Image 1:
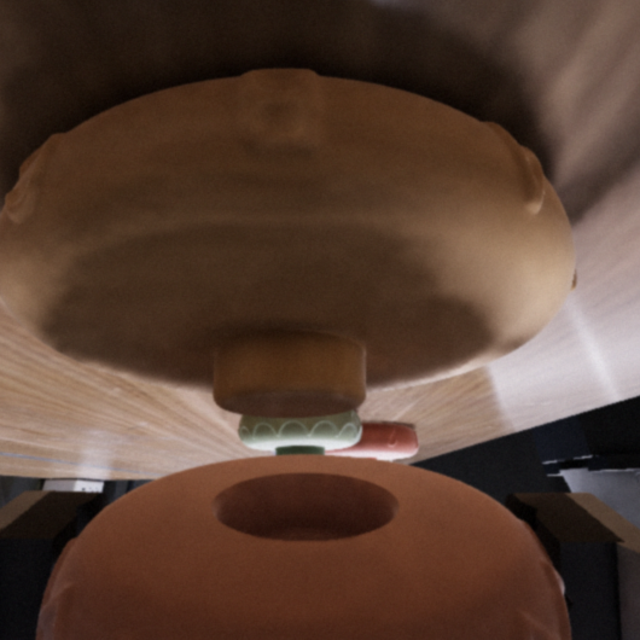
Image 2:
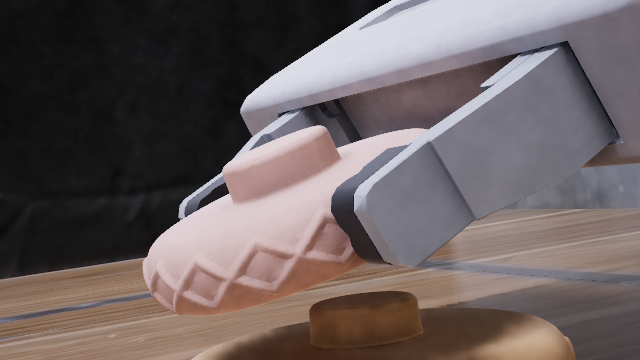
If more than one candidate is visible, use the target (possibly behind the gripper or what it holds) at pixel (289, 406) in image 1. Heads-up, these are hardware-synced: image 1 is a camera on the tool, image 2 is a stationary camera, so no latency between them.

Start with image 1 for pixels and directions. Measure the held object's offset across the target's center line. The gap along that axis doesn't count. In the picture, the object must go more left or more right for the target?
More left
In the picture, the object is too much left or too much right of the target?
Too much right
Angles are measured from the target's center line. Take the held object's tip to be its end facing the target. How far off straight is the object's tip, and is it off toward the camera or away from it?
17.2°, toward the camera
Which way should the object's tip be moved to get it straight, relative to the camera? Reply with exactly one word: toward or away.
away
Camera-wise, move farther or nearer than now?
Nearer
